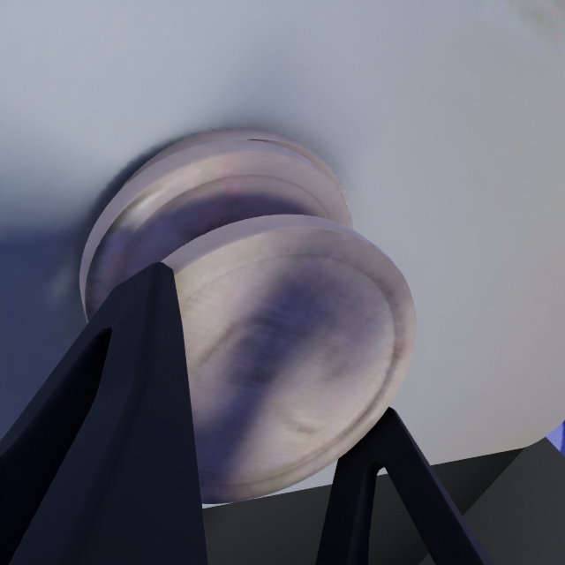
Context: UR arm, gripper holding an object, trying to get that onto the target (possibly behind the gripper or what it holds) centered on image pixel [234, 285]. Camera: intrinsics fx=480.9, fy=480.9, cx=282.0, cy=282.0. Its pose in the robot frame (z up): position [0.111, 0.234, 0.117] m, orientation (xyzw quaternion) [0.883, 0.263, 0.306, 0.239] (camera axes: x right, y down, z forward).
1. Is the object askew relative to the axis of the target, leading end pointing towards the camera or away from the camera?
Away

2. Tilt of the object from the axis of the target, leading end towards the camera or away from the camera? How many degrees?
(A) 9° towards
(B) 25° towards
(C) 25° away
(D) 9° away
D

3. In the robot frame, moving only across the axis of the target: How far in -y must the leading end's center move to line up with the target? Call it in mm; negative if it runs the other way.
-5

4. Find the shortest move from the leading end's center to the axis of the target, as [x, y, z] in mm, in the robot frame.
[-1.8, 4.8, 0.0]

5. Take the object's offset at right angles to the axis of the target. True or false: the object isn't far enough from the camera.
False

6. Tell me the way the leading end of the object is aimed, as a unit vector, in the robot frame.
[0.13, -0.10, -0.99]
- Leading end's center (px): x=263, y=362
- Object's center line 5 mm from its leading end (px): x=270, y=374
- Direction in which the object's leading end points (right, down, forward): [-0.38, -0.46, 0.80]
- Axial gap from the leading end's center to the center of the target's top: 25 mm
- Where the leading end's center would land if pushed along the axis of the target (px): x=229, y=300
